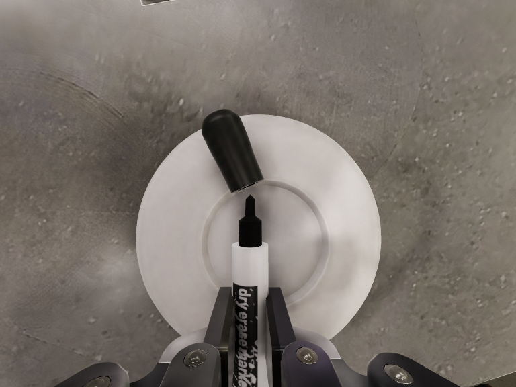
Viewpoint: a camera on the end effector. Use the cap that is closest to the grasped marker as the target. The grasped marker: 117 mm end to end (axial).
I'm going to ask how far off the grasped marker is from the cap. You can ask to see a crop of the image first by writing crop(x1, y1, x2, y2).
crop(220, 150, 340, 270)
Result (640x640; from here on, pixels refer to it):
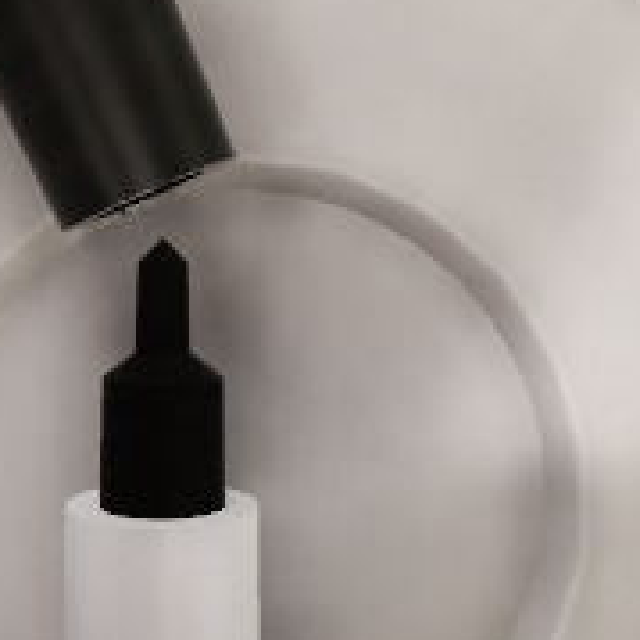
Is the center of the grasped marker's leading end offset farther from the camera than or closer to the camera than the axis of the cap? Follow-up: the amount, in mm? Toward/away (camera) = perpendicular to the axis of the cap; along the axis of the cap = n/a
Hard to tell from this view: probably between 15 mm closer and 11 mm farther. I'd look again from closer, or from another side.
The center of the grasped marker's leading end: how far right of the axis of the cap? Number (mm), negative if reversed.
0
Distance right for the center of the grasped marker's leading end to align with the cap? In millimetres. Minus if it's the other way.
0
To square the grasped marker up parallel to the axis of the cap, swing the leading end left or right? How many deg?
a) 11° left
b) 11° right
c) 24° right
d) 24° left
d
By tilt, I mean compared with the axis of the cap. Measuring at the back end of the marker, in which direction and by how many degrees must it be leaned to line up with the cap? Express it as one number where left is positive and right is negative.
-24°
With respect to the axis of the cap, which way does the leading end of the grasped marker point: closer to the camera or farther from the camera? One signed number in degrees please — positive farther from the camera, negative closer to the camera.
-1
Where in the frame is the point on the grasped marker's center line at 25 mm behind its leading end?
(162, 554)
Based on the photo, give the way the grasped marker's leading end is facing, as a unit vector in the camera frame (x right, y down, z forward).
[0.00, -1.00, 0.00]
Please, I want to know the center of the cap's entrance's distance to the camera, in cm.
9.6 cm
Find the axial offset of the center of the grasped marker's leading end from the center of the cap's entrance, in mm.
4 mm
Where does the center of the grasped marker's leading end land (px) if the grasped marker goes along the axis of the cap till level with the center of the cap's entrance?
(143, 192)
